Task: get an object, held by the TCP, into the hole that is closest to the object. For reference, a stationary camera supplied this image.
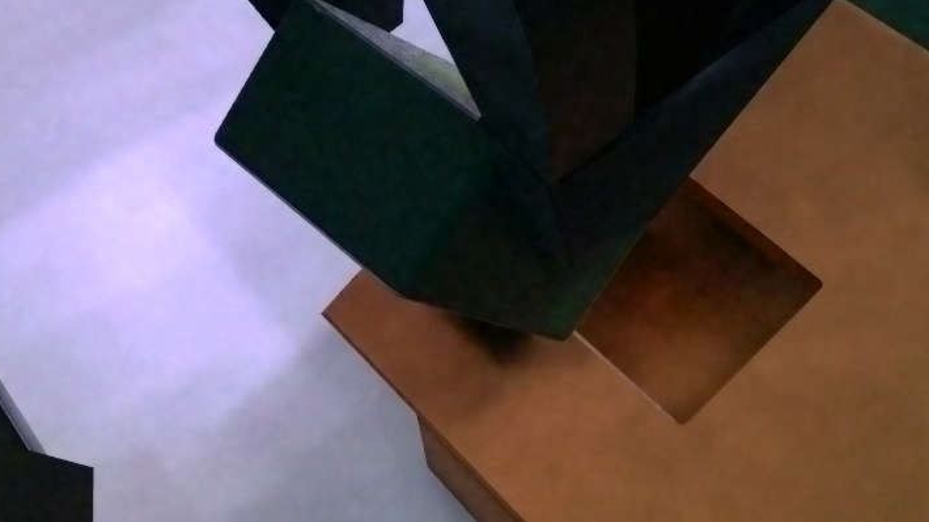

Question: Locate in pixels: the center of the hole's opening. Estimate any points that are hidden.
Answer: [635, 259]
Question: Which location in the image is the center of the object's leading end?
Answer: [516, 203]
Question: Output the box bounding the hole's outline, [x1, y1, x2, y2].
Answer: [469, 104, 827, 430]
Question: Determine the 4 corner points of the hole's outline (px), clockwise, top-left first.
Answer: [595, 104], [827, 282], [679, 430], [469, 240]
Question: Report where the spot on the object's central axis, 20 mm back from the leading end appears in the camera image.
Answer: [424, 167]
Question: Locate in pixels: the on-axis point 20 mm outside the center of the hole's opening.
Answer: [579, 204]
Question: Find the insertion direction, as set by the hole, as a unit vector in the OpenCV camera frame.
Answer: [0.59, 0.30, 0.75]
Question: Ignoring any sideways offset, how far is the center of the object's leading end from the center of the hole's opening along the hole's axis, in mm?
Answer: 13.2 mm
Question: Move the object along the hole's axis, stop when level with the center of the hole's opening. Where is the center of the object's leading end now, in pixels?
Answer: [555, 238]
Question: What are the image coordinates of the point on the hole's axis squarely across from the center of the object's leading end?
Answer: [599, 224]
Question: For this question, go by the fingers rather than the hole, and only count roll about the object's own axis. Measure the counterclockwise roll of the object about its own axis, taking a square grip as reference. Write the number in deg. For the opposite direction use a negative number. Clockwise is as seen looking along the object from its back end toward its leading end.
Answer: 4
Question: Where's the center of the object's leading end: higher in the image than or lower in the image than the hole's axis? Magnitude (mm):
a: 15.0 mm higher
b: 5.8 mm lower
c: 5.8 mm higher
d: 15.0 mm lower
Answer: c
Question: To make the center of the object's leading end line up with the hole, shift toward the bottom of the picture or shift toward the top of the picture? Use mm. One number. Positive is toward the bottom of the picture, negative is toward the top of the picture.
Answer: 5.8
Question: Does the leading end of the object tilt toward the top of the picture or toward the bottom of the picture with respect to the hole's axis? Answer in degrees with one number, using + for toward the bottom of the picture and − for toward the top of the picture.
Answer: -5
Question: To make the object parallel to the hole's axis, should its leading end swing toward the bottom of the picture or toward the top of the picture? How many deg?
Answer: 5 deg down
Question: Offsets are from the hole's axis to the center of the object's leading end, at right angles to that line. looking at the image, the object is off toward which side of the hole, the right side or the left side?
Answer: the left side
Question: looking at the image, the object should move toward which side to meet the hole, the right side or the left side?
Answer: the right side
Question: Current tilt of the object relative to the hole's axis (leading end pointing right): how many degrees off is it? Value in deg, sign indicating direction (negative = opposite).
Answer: 11
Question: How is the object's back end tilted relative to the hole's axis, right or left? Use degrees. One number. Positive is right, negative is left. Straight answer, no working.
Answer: -11
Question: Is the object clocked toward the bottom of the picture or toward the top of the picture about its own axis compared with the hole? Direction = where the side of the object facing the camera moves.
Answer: up
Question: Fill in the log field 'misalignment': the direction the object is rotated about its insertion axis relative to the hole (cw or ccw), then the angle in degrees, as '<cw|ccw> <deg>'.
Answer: ccw 4
